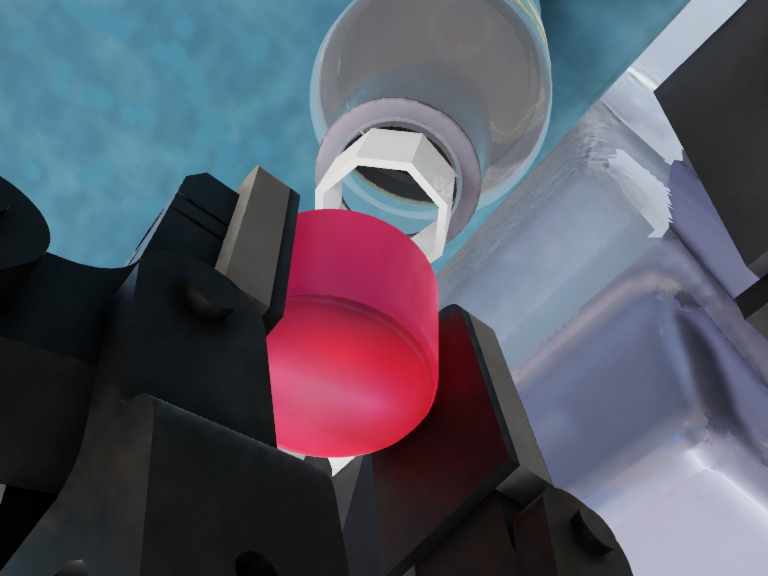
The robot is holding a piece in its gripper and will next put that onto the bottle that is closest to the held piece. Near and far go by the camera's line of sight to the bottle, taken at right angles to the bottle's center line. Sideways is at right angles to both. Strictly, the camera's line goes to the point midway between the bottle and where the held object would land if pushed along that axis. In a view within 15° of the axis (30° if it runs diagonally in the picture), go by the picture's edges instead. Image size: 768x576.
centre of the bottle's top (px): (379, 222)
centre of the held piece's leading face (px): (337, 295)
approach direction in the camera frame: [0.16, -0.48, 0.86]
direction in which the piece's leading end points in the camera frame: [0.06, -0.60, 0.80]
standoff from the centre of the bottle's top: 23.3 mm
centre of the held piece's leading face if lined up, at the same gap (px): (352, 287)
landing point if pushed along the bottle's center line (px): (366, 230)
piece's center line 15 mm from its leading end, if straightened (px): (312, 352)
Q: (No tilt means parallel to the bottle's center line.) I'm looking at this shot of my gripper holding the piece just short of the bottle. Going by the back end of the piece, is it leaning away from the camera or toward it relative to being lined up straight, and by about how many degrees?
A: Away from the camera, 4.8°
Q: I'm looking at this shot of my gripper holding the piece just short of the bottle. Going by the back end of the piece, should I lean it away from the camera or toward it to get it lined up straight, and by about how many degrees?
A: Toward the camera, 4.8°
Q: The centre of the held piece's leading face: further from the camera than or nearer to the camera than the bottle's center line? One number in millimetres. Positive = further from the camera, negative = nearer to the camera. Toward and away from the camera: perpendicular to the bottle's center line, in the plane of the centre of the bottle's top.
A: +2.3
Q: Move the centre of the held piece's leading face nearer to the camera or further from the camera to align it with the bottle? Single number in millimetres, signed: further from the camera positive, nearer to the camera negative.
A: -2.3
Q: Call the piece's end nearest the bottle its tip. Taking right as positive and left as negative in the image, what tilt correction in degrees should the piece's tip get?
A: 8.5°
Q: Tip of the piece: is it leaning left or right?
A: Left.
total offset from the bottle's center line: 2.8 mm
